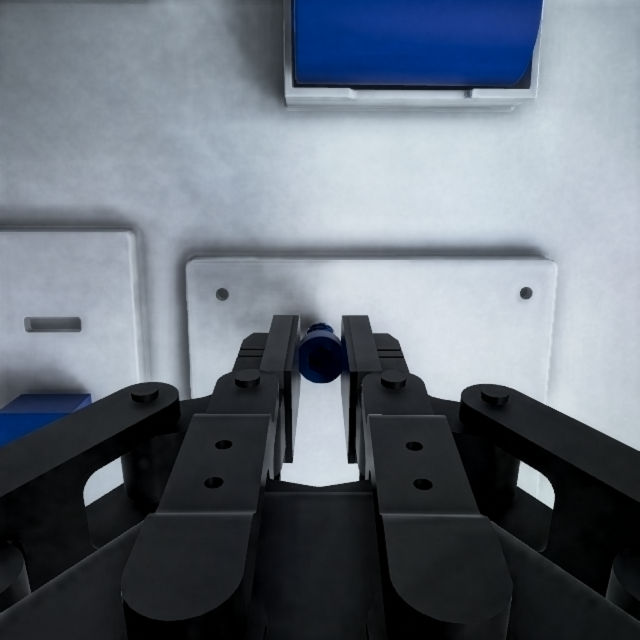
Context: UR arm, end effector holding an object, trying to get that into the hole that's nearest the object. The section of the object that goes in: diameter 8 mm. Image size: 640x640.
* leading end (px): (319, 336)
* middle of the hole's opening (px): (320, 337)
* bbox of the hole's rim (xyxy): [305, 323, 334, 351]
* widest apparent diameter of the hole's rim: 30 px
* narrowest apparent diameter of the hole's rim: 28 px
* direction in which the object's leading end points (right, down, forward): [-0.01, -0.19, 0.98]
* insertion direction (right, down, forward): [-0.02, -0.22, 0.98]
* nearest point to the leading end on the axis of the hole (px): (320, 337)
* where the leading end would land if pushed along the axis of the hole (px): (319, 335)
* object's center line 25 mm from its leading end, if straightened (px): (322, 359)
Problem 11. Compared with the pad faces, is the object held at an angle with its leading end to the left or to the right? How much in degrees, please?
left, 1 degree
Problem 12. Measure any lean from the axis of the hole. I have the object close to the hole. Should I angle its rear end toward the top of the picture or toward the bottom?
Bottom
